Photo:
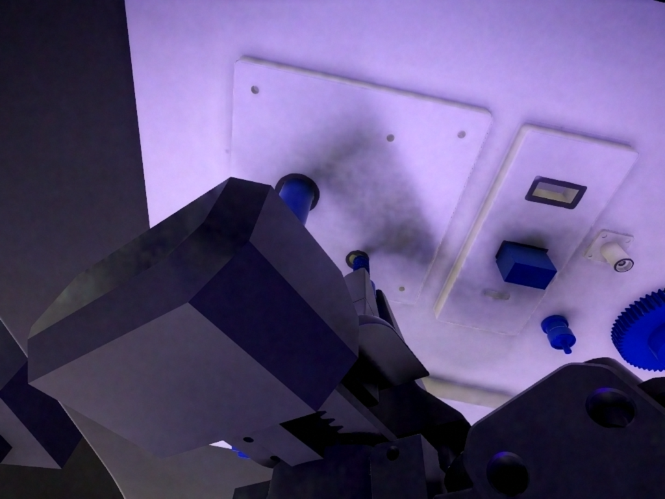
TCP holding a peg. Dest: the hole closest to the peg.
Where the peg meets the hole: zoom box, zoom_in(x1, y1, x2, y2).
zoom_in(330, 200, 430, 300)
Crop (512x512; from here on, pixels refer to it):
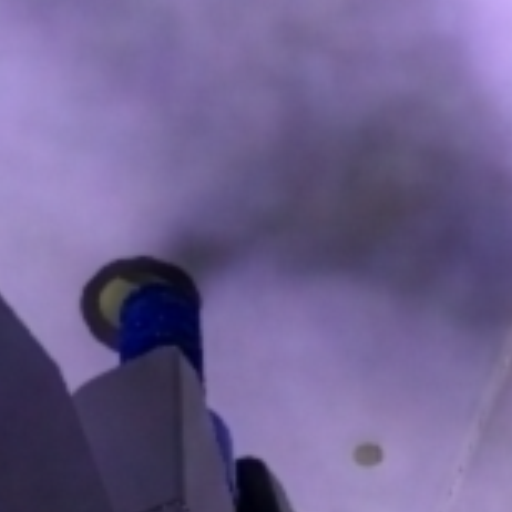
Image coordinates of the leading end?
(159, 312)
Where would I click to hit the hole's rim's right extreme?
(182, 309)
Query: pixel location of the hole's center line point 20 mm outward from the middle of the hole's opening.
(132, 428)
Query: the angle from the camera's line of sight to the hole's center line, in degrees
36.6
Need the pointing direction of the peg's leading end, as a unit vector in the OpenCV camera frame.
[0.04, -0.59, 0.80]
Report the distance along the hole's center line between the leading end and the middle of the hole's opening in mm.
5.4 mm
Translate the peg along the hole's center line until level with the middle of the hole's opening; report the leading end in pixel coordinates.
(161, 281)
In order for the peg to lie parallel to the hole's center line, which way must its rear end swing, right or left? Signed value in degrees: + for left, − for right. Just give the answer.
3.1
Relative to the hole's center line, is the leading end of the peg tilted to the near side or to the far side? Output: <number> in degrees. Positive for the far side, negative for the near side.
-1.2
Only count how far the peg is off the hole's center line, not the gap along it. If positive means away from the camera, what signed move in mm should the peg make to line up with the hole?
+3.5 mm
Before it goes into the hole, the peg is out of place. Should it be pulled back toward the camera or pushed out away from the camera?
Pushed out
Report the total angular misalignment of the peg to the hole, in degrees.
3.3
